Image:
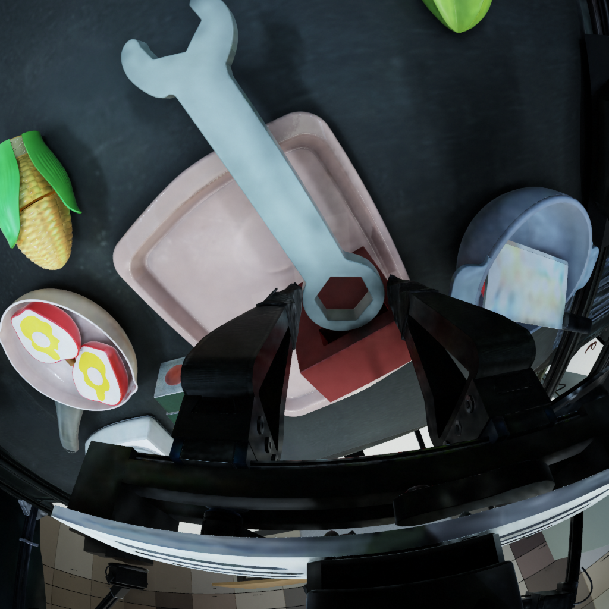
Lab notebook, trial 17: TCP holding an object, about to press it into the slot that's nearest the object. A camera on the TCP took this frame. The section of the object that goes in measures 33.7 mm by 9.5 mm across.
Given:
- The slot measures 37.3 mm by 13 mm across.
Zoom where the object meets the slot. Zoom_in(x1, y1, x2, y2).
zoom_in(150, 50, 520, 420)
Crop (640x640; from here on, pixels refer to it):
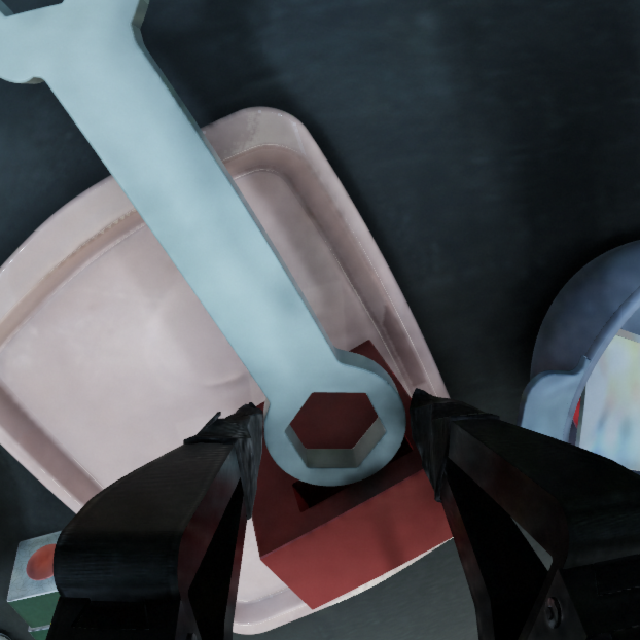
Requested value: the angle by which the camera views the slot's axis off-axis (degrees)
48°
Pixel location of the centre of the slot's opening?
(350, 467)
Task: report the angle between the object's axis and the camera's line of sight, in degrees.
53°
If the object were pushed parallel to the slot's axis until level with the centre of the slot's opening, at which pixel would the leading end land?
(364, 470)
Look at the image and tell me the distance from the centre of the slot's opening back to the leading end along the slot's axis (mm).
0.7 mm
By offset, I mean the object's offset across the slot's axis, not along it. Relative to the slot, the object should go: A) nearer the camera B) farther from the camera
B
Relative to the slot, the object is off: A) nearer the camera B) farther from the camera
A
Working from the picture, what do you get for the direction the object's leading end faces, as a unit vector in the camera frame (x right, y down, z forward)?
[0.51, 0.71, 0.49]
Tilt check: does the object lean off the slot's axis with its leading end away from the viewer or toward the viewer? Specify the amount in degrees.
toward, 6°
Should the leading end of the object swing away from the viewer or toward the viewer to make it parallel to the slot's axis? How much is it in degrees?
away, 6°
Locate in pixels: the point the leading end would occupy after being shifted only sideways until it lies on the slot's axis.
(349, 466)
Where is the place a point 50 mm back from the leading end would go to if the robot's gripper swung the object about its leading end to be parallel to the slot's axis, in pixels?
(276, 337)
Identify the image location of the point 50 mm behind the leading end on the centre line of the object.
(275, 327)
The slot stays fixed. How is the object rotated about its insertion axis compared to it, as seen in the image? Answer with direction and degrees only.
clockwise 6 degrees
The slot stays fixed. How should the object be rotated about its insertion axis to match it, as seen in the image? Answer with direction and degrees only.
counterclockwise 6 degrees
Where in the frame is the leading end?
(363, 469)
